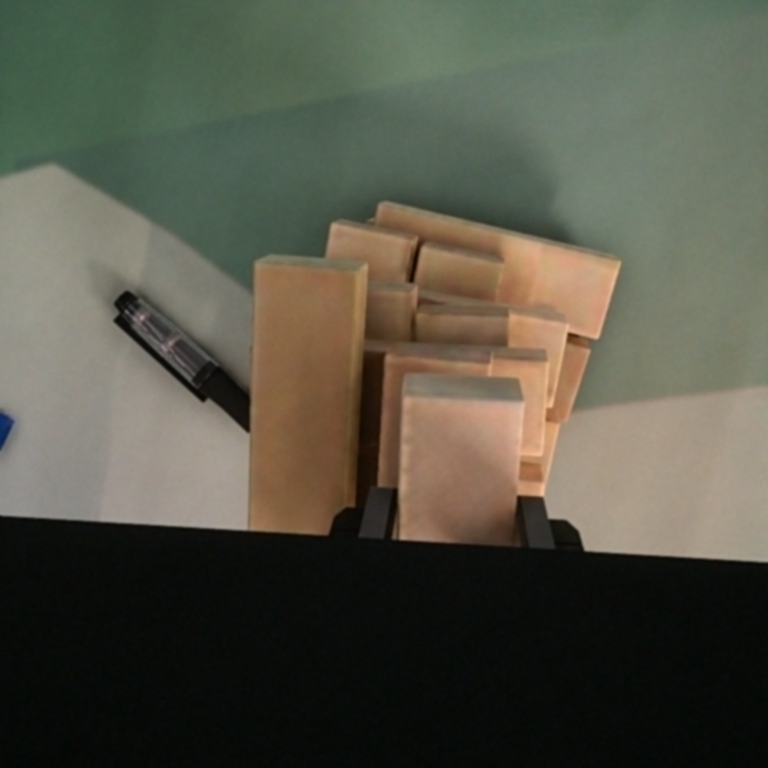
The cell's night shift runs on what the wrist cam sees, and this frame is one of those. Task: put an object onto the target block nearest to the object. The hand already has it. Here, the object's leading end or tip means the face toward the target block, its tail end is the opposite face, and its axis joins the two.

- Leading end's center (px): (453, 529)
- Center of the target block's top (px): (427, 510)
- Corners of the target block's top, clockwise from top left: (382, 352), (493, 361), (468, 657), (367, 645)
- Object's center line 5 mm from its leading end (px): (453, 540)
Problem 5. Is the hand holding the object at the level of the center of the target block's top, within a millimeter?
No
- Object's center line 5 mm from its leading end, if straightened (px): (451, 538)
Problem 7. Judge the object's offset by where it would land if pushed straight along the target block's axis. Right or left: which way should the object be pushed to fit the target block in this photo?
It should be pushed to the left.
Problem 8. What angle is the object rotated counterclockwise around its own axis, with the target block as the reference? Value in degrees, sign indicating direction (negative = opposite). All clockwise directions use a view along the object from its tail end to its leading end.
1
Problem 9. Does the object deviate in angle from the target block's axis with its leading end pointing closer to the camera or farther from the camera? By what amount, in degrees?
Closer, 5 deg
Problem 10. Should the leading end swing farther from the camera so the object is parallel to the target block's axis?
Yes
